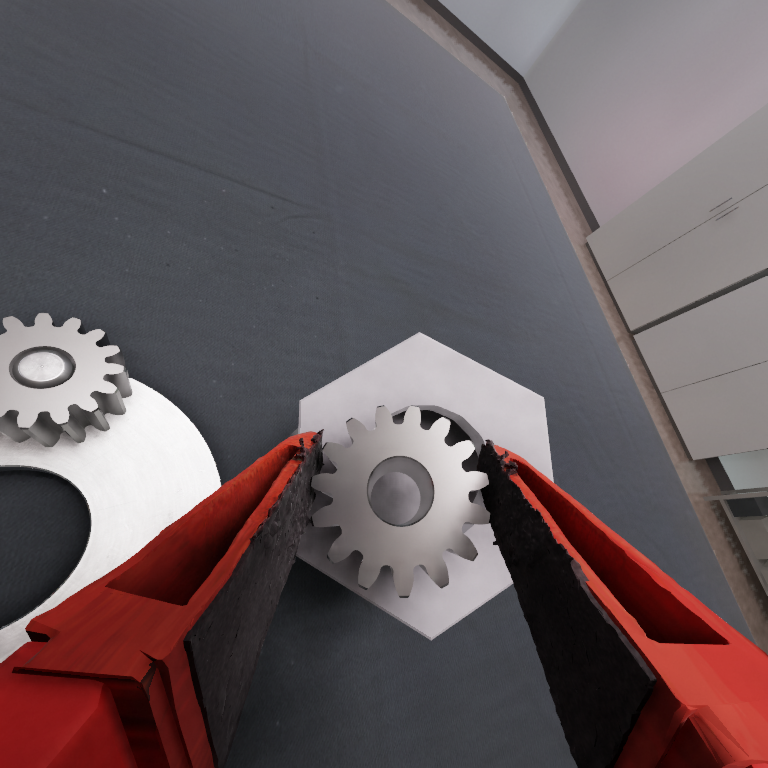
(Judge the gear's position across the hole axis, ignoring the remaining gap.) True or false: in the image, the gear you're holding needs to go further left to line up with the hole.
False

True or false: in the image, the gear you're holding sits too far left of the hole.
True

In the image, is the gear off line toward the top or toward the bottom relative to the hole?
Toward the bottom

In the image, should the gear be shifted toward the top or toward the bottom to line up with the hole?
Toward the top

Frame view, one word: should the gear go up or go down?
up

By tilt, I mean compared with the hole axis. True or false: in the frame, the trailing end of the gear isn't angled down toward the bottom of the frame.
True

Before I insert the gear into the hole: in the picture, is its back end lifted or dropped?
Lifted

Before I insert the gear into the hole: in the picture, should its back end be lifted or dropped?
Dropped
